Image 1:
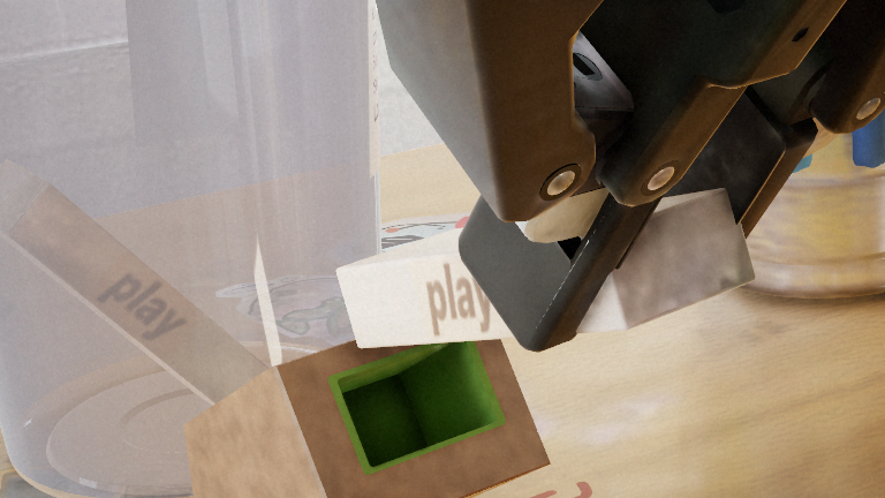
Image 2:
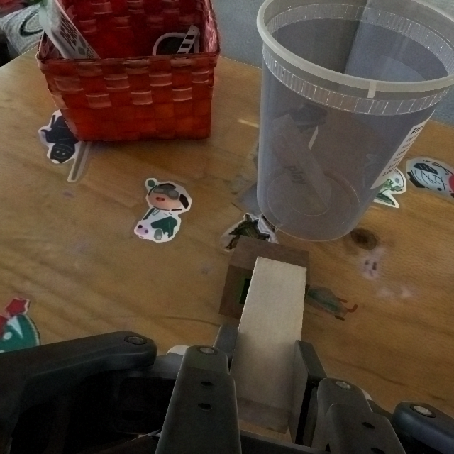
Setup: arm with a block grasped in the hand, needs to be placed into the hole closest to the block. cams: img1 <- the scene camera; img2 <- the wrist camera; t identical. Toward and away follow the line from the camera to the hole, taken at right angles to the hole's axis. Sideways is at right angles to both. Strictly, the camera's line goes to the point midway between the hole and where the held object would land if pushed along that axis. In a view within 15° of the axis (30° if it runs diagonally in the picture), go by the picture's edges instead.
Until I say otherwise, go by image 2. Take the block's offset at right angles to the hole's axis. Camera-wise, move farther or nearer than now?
Farther
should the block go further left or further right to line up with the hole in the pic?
further left
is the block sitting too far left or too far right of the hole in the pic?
too far right
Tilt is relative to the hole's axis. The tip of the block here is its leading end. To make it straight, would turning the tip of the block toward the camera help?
No
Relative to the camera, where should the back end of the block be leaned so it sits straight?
Toward the camera
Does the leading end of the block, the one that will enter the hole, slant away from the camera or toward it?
toward
